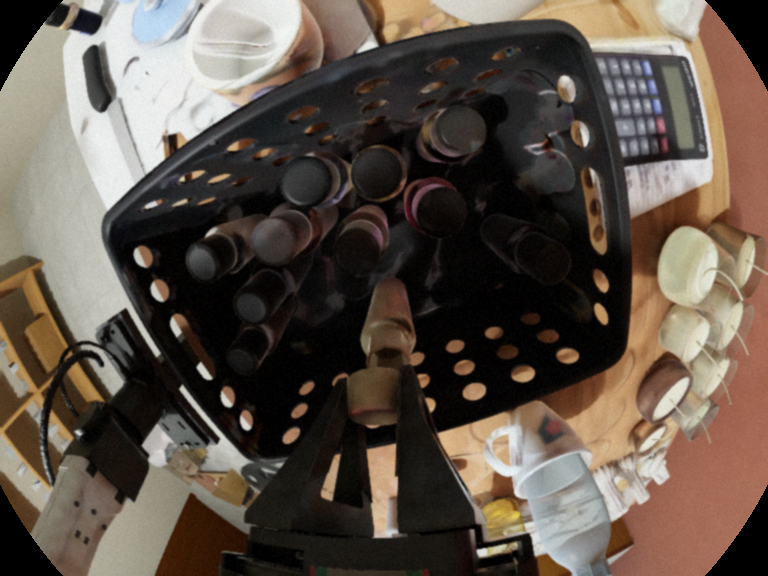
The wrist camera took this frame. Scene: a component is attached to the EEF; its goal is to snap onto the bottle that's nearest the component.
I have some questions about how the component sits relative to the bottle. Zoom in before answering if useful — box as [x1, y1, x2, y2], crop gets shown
[320, 320, 430, 430]
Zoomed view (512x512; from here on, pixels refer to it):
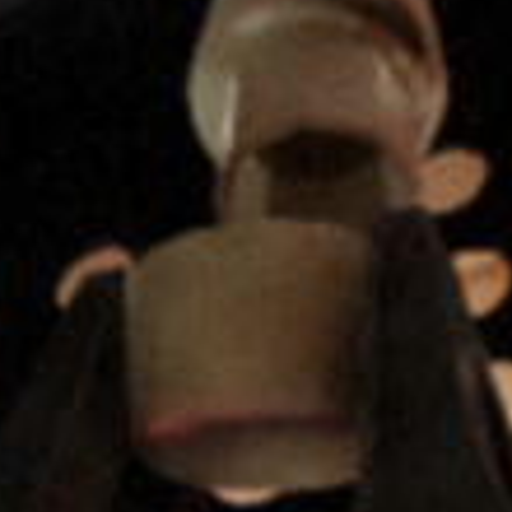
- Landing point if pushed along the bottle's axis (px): (265, 200)

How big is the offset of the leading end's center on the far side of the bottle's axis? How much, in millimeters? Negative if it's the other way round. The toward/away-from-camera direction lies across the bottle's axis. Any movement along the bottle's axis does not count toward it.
0.2
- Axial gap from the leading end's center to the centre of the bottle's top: 12.6 mm
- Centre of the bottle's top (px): (317, 200)
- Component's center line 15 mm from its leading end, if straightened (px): (257, 377)

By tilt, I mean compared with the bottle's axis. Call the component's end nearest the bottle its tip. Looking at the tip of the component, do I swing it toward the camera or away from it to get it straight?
Away

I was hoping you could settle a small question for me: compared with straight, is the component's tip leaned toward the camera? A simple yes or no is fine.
Yes
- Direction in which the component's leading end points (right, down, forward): [-0.06, -0.73, 0.68]

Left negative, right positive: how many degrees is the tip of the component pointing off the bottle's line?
-4°

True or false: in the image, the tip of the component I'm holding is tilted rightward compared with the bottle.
False

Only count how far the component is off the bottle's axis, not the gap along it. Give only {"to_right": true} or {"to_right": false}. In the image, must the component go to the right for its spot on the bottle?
{"to_right": true}

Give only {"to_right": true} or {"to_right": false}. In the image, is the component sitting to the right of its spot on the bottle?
{"to_right": false}
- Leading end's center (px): (262, 274)
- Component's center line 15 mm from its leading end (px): (269, 413)
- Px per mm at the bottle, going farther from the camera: 7.4
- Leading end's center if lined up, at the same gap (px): (317, 274)
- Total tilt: 25°
